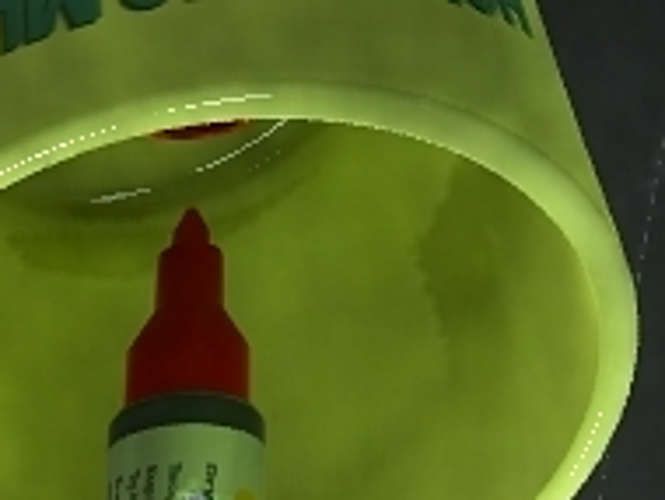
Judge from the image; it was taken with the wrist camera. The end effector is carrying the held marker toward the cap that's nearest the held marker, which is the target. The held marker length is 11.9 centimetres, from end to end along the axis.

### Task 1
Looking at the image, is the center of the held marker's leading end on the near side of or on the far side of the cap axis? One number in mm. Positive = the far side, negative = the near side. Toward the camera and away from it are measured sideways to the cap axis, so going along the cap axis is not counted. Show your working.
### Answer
Leading end at (191, 209), cap at (193, 109)
Gap along the axis ≈ 13.6 mm
Pushed straight in, it lands at (194, 91)
Its miss has a component of 17.8 px to the near side
Scale that way ≈ 3.73 px/mm
Offset = 17.8 / 3.73 = 4.8 mm
Final answer: -4.8
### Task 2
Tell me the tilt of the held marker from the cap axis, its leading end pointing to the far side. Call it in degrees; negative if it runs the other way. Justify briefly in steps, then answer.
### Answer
If it were straight, the held marker would be seen about 70° from end-on
It's seen about 59° from end-on
Its back end leans 70 - 59 = 11° to the near side, so its leading end points to the far side
Final answer: 11
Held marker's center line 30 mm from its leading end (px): (185, 451)
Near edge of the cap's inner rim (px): (193, 80)
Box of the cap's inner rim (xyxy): [129, 79, 258, 136]
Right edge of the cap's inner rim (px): (258, 103)
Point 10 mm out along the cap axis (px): (191, 193)
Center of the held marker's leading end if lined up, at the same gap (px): (190, 223)
